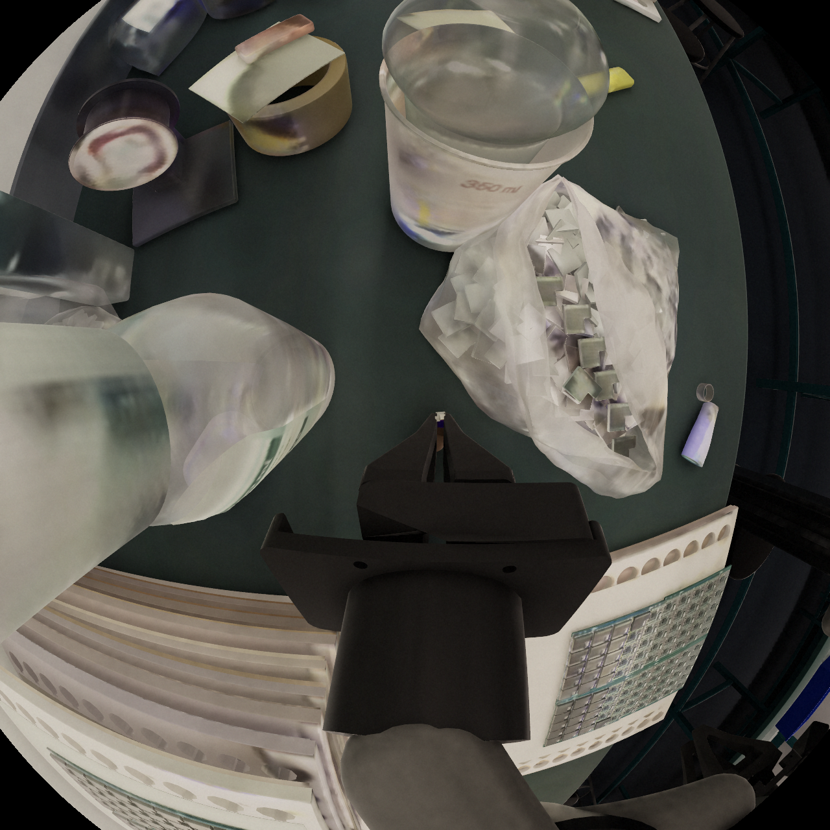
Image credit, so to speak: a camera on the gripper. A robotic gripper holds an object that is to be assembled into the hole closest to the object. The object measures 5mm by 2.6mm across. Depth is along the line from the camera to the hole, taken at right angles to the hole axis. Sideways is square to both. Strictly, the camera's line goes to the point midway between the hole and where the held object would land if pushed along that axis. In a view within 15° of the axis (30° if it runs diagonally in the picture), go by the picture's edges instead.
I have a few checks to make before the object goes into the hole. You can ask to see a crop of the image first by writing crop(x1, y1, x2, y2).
crop(380, 350, 480, 450)
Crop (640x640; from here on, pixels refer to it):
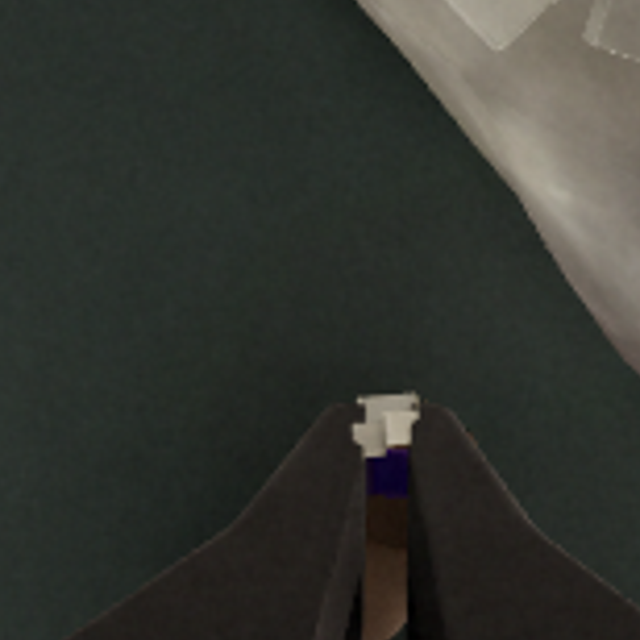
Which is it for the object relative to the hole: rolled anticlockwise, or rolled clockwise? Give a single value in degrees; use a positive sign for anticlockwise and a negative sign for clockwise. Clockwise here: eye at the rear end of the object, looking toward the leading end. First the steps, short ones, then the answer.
Across its leading end, its midline runs from (358, 413) to (418, 408)
Matched to the hole, that would run from (358, 409) to (418, 412)
So it's rolled about 7° anticlockwise
=> 7
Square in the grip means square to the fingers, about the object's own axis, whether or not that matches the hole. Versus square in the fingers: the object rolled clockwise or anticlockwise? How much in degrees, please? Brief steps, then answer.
Across its leading end, its midline runs from (358, 413) to (418, 408)
Square in the fingers, that would run from (358, 410) to (418, 411)
So it's rolled about 6° anticlockwise
=> 6° anticlockwise
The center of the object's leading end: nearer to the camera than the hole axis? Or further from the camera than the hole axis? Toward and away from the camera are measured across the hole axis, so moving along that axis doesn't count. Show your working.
Leading end at (388, 410), hole at (407, 474)
Gap along the axis ≈ 7.2 mm
Pushed straight in, it lands at (374, 439)
Its miss has a component of 14.9 px further from the camera
Scale that way ≈ 10.8 px/mm
Offset = 14.9 / 10.8 = 1.4 mm
=> Further
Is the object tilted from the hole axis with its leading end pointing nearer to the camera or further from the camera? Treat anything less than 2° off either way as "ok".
Further
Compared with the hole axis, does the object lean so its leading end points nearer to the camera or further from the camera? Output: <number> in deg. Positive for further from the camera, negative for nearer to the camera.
28
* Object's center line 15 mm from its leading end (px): (386, 430)
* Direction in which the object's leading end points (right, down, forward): [0.08, -0.10, 0.99]
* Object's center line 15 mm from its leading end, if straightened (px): (421, 343)
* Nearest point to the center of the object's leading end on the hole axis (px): (422, 446)
